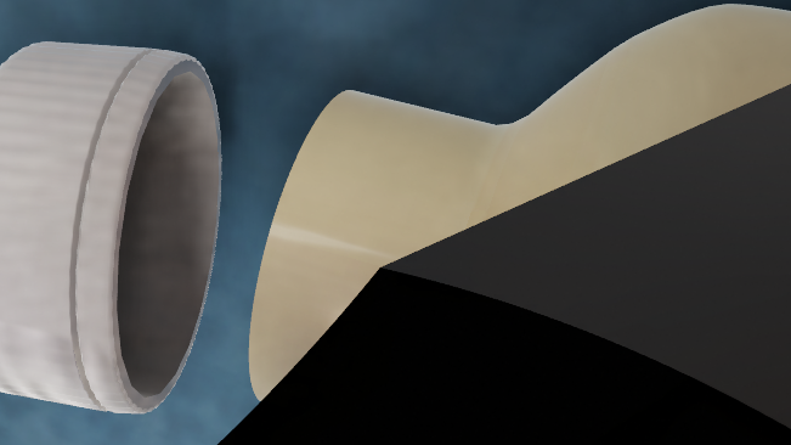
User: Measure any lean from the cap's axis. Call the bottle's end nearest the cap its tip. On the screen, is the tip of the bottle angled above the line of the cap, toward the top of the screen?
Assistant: Yes
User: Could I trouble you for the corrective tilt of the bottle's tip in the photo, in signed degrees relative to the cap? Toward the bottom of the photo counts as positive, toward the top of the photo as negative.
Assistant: +8.3°
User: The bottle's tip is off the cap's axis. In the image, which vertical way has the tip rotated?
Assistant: Up
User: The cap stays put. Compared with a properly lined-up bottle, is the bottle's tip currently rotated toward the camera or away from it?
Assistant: The tip is rotated 6.2° away from the camera.
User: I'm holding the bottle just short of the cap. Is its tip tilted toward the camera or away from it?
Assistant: Away from the camera.
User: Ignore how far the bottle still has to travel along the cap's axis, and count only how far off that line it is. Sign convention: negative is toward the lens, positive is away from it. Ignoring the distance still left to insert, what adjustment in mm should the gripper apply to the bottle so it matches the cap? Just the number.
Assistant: 3.4
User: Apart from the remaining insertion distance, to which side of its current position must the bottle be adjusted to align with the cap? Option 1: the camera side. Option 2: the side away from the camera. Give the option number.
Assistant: 2
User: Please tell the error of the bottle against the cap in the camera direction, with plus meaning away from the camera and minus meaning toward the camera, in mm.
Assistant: -3.4 mm
